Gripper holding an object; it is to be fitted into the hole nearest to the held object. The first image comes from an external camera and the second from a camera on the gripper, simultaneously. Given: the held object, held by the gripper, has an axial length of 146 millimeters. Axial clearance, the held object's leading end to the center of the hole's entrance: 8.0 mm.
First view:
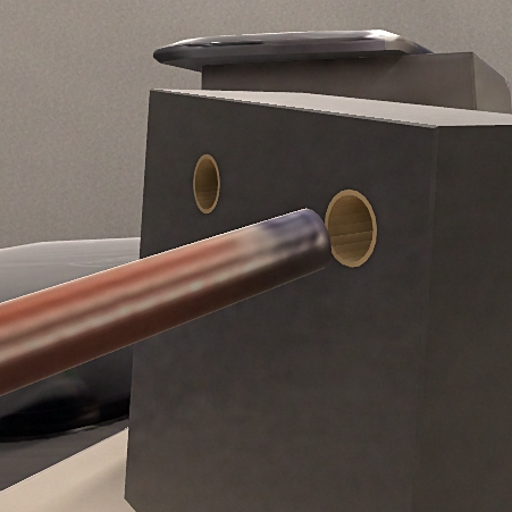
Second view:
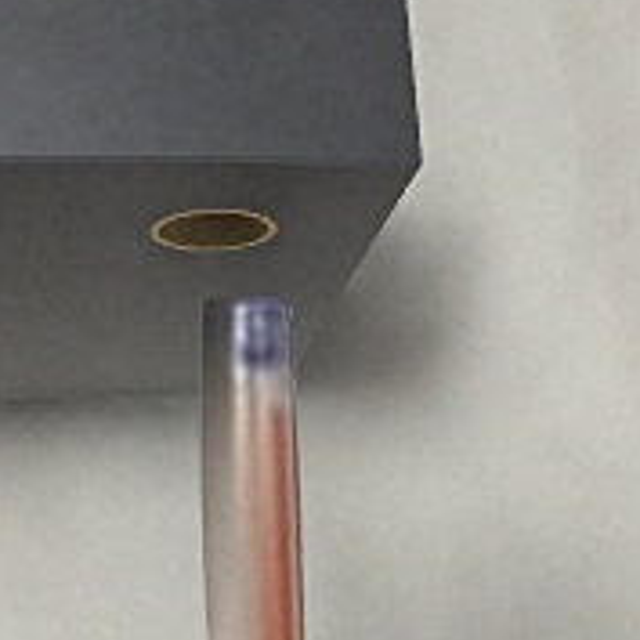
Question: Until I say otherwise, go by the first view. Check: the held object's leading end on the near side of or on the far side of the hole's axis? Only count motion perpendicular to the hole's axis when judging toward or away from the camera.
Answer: Near side
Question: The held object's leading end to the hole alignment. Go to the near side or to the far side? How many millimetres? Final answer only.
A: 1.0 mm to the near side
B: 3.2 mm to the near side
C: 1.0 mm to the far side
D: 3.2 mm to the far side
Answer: D
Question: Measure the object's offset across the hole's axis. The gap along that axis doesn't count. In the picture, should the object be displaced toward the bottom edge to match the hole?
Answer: No
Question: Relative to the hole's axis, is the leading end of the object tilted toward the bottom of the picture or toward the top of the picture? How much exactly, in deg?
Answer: 10 deg up
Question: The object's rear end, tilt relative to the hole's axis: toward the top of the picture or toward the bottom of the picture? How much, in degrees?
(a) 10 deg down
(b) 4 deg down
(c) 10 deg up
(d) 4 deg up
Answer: a
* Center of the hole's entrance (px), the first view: (349, 228)
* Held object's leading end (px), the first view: (312, 238)
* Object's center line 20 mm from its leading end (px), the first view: (157, 293)
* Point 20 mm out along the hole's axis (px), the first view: (212, 247)
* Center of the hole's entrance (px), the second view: (213, 231)
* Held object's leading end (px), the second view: (246, 301)
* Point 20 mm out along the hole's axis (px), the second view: (217, 414)
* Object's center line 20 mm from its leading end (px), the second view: (252, 493)
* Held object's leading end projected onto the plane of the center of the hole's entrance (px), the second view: (244, 231)
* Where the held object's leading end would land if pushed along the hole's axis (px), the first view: (362, 231)
